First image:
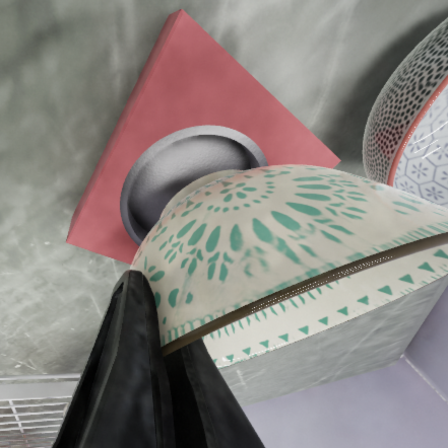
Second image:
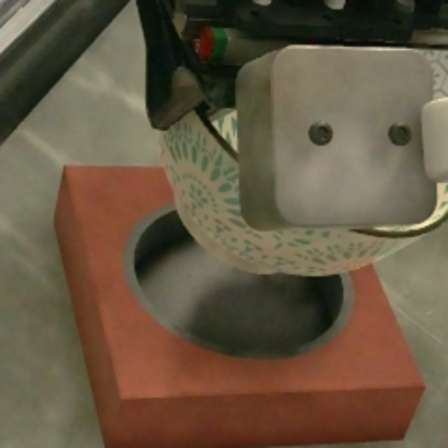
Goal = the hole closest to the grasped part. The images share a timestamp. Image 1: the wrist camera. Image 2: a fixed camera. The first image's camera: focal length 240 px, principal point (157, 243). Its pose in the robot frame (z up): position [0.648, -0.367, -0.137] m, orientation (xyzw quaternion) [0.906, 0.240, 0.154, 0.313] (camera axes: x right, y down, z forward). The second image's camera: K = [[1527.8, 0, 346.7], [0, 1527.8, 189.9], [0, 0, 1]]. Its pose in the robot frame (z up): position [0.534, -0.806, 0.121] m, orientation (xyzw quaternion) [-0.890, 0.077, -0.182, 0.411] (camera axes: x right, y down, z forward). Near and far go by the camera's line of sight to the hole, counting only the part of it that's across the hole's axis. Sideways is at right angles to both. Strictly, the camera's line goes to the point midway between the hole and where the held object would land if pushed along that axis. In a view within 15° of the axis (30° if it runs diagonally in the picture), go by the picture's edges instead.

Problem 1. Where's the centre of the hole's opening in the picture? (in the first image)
(195, 206)
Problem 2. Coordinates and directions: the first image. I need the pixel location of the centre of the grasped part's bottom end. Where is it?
(208, 213)
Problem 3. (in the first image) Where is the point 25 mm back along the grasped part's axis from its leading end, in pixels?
(231, 253)
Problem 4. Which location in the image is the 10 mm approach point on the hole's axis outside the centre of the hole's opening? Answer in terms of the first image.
(200, 215)
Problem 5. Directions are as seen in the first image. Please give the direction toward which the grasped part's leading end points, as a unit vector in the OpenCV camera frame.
[-0.28, -0.79, 0.55]
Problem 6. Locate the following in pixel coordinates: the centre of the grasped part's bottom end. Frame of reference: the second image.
(236, 218)
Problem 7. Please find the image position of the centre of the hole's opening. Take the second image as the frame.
(240, 273)
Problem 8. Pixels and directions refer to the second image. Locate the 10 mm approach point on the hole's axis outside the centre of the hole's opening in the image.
(246, 254)
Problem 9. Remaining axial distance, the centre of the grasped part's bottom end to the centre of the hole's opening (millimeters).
21 mm
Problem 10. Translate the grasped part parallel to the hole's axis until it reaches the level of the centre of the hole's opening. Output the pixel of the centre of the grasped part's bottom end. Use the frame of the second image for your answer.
(224, 260)
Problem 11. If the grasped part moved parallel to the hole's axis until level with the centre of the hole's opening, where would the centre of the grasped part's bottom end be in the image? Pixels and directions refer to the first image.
(198, 193)
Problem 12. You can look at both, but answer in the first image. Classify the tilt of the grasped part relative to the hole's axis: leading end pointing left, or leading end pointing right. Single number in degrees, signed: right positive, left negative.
-1
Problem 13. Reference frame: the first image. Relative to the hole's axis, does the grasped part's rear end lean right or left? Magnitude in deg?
1° right
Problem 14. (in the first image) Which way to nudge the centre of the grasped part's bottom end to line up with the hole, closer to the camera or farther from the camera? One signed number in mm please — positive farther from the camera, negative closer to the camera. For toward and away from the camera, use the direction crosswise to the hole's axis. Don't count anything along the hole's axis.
7
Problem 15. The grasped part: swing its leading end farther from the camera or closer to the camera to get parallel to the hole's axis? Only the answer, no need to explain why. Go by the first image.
farther
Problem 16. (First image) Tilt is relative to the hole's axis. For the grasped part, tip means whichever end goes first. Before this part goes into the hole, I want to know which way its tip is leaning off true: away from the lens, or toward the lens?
Toward the lens
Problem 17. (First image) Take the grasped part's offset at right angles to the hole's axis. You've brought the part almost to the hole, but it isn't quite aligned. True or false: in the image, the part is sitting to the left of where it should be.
False
